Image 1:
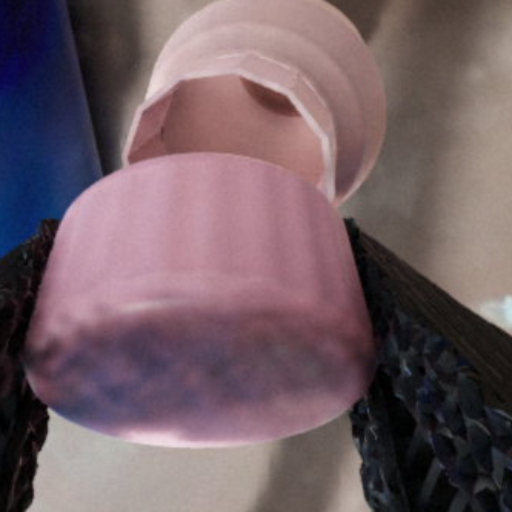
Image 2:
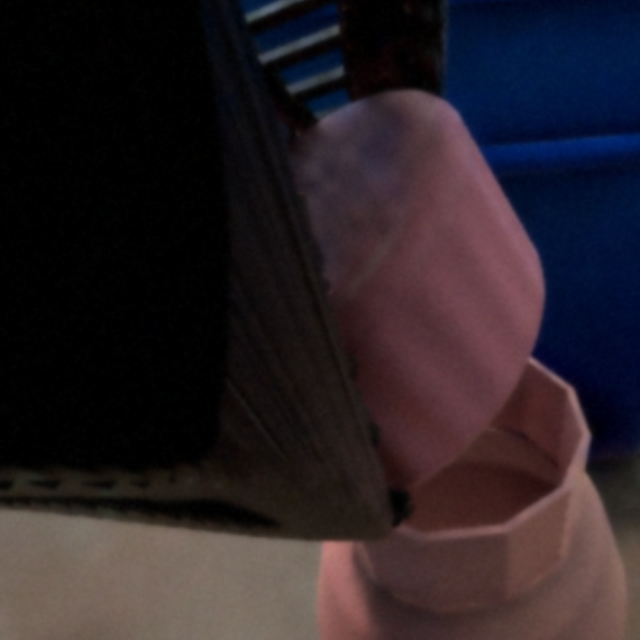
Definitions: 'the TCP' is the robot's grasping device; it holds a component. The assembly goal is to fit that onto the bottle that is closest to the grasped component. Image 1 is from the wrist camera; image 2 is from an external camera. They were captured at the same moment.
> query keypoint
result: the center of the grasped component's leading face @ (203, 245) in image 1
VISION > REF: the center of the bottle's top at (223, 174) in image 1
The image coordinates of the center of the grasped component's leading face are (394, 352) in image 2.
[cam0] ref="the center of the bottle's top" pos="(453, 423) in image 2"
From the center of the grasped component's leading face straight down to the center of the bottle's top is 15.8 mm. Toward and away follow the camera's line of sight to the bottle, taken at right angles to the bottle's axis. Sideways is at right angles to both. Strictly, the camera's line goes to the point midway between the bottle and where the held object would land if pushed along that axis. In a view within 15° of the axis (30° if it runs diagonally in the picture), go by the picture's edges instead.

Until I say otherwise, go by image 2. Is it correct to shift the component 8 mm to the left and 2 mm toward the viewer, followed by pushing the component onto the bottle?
Not yet. That move goes the wrong way. Swing the component's tail end 29° to the right and 7° away from the viewer, pivoting on its leading end. Shift the component 8 mm to the right and 2 mm toward the viewer. Then push it straight on.
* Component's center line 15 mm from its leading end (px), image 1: (202, 322)
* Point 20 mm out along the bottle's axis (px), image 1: (198, 214)
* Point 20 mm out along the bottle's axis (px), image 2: (443, 331)
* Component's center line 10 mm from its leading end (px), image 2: (352, 313)
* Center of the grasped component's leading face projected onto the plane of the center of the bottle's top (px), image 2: (407, 421)
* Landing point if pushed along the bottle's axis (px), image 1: (221, 210)
